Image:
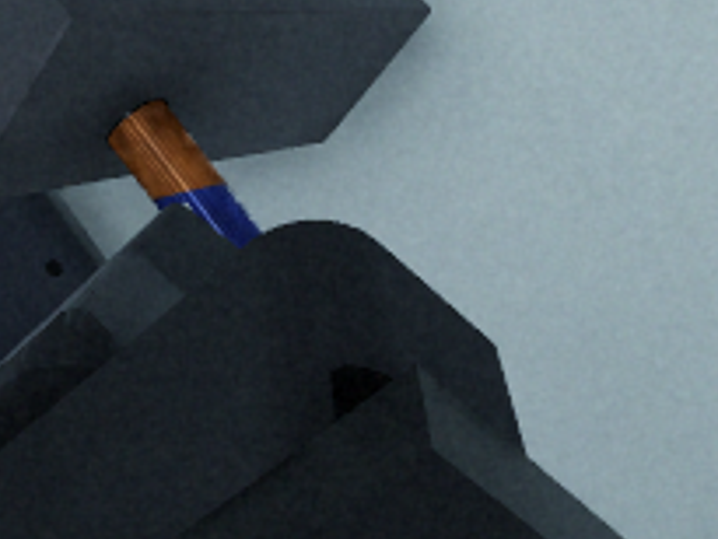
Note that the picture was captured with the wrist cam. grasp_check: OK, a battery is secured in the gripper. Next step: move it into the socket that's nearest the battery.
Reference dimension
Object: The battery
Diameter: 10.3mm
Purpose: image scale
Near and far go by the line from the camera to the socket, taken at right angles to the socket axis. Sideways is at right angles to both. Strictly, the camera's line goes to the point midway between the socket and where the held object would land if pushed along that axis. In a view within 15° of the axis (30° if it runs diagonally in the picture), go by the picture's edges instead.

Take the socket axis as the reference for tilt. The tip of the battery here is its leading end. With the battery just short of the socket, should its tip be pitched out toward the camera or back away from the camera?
Back away from the camera
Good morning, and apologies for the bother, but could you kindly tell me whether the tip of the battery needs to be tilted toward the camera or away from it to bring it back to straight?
Away
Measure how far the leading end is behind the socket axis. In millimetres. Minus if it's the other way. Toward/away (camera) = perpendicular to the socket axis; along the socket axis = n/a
-5.3
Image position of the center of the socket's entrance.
[137, 125]
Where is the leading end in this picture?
[130, 115]
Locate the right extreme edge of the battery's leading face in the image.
[158, 94]
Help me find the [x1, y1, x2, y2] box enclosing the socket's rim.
[106, 98, 168, 151]
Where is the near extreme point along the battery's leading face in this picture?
[124, 107]
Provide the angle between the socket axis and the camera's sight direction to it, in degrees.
65
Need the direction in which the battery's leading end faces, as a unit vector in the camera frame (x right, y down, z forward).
[-0.58, -0.78, 0.24]
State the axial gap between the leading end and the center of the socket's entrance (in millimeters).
0.5
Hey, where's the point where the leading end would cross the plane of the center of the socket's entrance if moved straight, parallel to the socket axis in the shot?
[128, 112]
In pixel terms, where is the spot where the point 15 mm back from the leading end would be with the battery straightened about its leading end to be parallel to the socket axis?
[188, 190]
